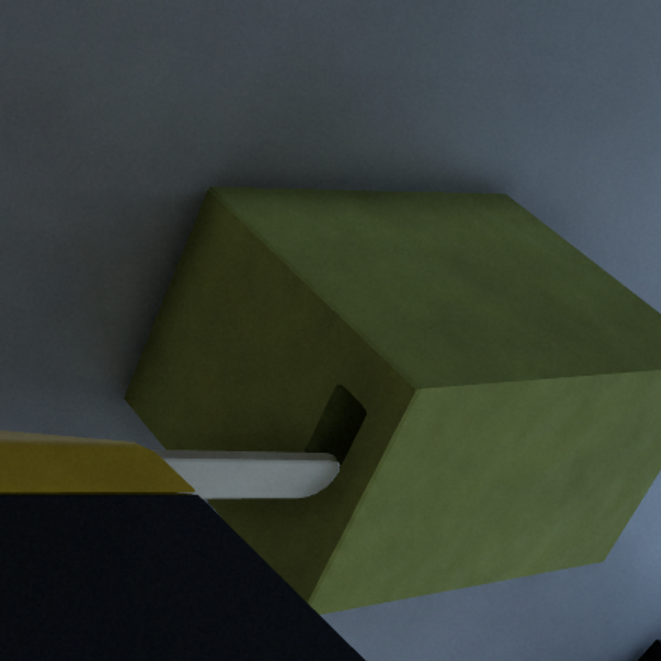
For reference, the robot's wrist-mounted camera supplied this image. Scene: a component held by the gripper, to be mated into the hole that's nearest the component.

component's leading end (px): (331, 475)
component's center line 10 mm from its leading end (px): (266, 475)
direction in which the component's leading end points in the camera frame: [0.80, 0.08, 0.60]
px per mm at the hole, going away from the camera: 6.3
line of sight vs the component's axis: 43 degrees
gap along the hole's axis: 1.2 mm
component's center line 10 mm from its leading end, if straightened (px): (263, 483)
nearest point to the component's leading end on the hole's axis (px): (326, 434)
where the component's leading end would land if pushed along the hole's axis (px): (339, 474)

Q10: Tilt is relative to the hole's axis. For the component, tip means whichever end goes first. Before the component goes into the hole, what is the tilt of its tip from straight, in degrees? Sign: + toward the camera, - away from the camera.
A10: -4°

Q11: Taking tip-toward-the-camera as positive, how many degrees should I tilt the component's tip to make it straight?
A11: 4 degrees

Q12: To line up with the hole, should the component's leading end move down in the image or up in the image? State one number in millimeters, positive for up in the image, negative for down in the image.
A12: 4.5

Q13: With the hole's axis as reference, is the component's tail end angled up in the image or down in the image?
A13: up

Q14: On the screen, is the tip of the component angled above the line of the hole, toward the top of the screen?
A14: No

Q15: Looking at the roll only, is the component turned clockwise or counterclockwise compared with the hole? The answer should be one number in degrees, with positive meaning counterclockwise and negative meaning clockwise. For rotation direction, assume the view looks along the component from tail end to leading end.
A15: -10

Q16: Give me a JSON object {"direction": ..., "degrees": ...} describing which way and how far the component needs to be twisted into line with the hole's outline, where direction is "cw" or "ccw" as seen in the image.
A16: {"direction": "ccw", "degrees": 10}
